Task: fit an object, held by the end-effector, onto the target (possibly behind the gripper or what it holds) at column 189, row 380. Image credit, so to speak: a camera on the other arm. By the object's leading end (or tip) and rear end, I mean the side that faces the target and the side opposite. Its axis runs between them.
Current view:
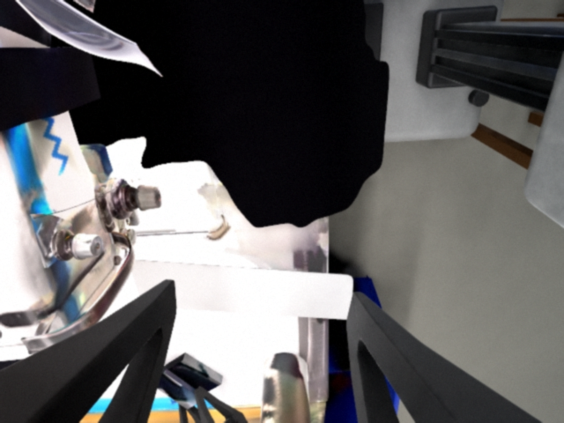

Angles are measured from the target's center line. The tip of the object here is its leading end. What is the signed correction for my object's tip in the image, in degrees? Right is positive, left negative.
-5°

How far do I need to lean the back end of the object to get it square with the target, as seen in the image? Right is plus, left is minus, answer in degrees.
5°

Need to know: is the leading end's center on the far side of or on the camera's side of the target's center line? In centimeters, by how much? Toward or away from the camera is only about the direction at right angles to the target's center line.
Can't tell exactly from this view: probably between 1.40 cm to the camera's side and 0.40 cm to the camera's side. I'd look again from closer, or from another side.

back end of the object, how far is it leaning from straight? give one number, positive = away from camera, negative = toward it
-3°

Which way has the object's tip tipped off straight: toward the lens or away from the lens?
Away from the lens, by 3°.

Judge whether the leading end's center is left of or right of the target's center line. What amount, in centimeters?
1.36 cm left

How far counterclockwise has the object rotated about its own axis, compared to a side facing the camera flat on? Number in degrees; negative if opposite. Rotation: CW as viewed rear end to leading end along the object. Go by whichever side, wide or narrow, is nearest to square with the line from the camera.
-25

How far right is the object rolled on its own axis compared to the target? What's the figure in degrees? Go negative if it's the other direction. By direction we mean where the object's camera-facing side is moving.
-1

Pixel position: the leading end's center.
(177, 386)

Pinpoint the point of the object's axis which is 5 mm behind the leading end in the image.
(176, 389)

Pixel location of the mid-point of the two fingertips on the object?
(189, 393)

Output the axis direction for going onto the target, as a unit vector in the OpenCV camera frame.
[0.00, -0.48, 0.88]

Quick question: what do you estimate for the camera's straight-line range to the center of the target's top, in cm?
59.6 cm

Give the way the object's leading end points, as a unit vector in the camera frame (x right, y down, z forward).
[0.06, -0.41, 0.91]

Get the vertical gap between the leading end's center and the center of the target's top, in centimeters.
1.67

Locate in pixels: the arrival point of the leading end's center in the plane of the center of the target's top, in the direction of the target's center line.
(180, 376)
